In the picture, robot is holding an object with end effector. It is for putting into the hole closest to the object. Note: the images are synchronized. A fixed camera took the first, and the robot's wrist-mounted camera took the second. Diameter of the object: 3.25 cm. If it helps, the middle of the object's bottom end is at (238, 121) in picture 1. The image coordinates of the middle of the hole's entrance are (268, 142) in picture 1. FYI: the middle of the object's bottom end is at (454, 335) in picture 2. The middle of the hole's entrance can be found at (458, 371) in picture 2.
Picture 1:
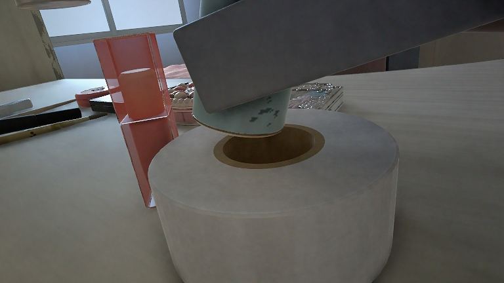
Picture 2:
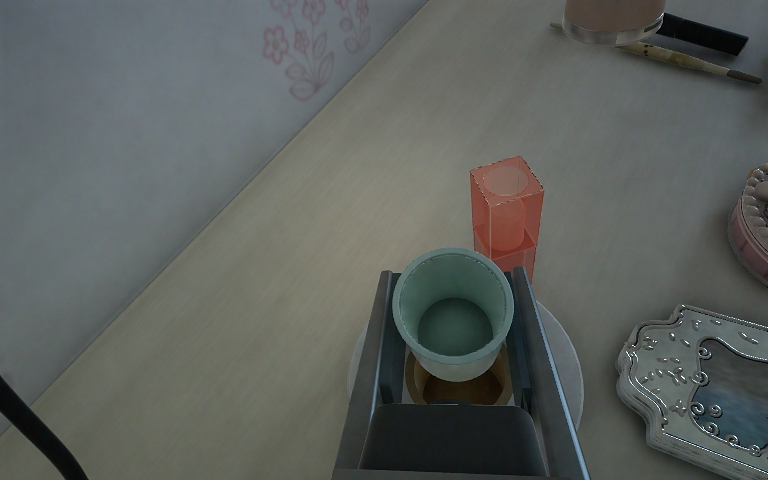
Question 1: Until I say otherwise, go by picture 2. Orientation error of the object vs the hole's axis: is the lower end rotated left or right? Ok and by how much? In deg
left, 0.4°
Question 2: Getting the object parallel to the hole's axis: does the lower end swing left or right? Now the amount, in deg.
right, 0.4°
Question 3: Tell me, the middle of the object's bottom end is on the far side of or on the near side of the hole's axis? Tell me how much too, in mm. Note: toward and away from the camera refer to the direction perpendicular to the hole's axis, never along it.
far side, 9.6 mm
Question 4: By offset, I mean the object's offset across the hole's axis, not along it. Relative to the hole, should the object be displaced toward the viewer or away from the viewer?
Toward the viewer
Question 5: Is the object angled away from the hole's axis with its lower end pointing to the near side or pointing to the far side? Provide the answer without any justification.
far side
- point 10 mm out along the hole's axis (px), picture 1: (265, 116)
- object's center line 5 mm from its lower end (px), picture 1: (240, 107)
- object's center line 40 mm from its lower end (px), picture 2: (452, 309)
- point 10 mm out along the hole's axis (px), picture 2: (457, 359)
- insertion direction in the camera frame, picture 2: [0.18, 0.61, 0.77]
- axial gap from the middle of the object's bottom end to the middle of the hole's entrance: 9.2 mm
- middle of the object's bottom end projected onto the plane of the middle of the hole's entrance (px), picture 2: (456, 346)
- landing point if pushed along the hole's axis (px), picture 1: (242, 145)
